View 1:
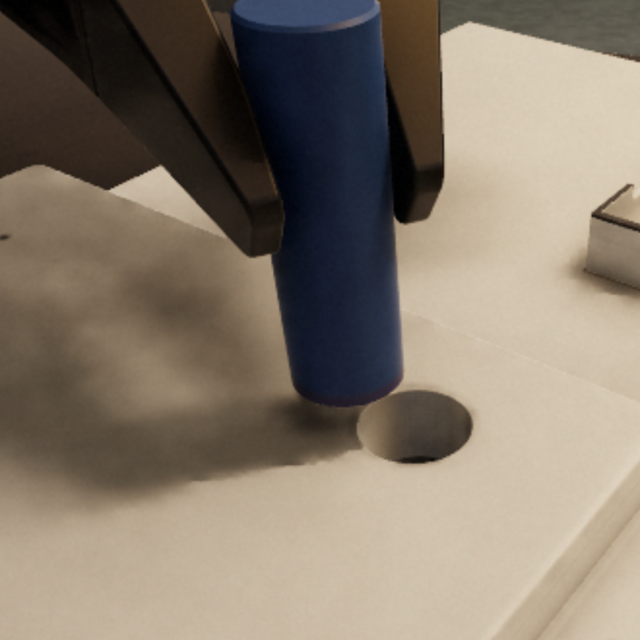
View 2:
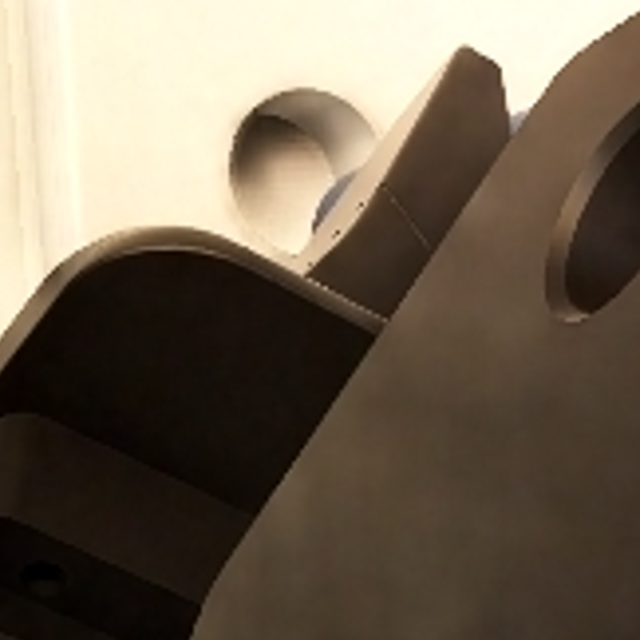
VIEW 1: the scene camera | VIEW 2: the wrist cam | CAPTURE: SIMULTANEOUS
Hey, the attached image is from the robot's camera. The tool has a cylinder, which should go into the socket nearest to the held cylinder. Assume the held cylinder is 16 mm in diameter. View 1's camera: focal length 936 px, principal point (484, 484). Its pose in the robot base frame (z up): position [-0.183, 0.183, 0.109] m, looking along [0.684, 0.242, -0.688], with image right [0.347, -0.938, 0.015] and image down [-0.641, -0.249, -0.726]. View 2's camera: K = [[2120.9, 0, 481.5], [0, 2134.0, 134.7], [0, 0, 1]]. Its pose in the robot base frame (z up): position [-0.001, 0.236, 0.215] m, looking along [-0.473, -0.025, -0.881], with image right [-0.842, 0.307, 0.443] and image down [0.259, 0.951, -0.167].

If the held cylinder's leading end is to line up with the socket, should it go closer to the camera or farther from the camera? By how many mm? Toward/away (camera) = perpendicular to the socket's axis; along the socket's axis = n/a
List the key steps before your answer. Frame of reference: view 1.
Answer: View 1: leading end at (348, 375), socket at (414, 424)
View 2: leading end at (385, 246), socket at (310, 172)
Let g be the gap along the axis, d the offset away from view 1's camera, and s the offset to the right in view 1
s ≈ -9.0 mm
In view 1 it looks 7.5 mm out along the axis: 0.77 g + 0.64 d + 0.03 s = 7.5
In view 2 it looks 4.0 mm out along the axis: 0.4 g - 0.85 d - 0.35 s = 4.0
Solving: g = 7.9 mm, d = 2.7 mm
=> closer, 2.7 mm
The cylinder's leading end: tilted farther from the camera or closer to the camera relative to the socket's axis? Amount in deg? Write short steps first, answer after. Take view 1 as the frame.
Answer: If it were straight, the cylinder would be seen about 53° from end-on
It's seen about 54° from end-on
Its rear end leans 54 - 53 = 1° farther from the camera, so its leading end points closer to the camera
=> closer, 1°
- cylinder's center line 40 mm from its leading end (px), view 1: (314, 90)
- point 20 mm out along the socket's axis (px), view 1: (409, 309)
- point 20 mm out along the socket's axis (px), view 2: (391, 138)
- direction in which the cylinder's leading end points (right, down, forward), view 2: [-0.44, 0.15, 0.88]
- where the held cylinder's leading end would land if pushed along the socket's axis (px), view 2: (354, 256)
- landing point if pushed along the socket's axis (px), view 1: (352, 417)
